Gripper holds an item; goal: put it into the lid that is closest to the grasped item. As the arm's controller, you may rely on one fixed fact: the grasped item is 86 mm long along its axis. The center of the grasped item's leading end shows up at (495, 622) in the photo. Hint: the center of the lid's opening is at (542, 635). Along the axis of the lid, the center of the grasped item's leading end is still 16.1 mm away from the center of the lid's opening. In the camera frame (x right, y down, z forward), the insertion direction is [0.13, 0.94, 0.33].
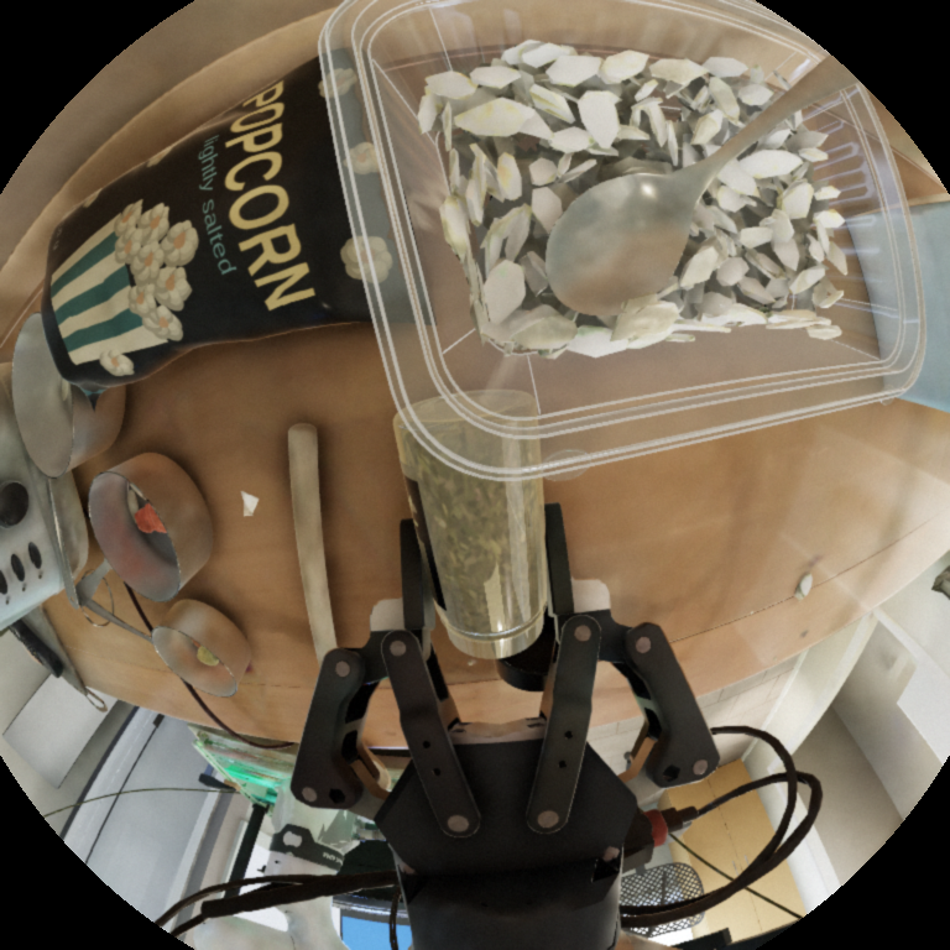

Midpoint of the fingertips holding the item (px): (482, 515)
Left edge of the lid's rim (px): (493, 640)
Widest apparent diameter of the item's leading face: 96 px
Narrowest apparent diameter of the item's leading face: 67 px
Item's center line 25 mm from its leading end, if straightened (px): (488, 570)

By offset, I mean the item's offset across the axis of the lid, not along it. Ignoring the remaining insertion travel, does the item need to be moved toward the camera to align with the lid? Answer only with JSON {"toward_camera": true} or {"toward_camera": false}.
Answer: {"toward_camera": false}

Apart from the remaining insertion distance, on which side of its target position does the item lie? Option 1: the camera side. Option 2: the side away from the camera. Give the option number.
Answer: 1

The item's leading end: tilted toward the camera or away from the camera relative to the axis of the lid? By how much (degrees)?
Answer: Away, 4°

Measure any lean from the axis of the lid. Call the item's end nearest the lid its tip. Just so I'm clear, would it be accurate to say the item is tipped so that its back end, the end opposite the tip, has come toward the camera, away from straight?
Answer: Yes

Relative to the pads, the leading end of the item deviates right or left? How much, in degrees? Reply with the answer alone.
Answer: Right, 1°
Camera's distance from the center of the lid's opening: 16.8 cm
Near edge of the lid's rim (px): (548, 672)
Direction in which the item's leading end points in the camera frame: [0.13, 0.91, 0.39]

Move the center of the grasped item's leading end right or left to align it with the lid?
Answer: Right

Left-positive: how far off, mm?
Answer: 19 mm
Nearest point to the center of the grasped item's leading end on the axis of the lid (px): (541, 607)
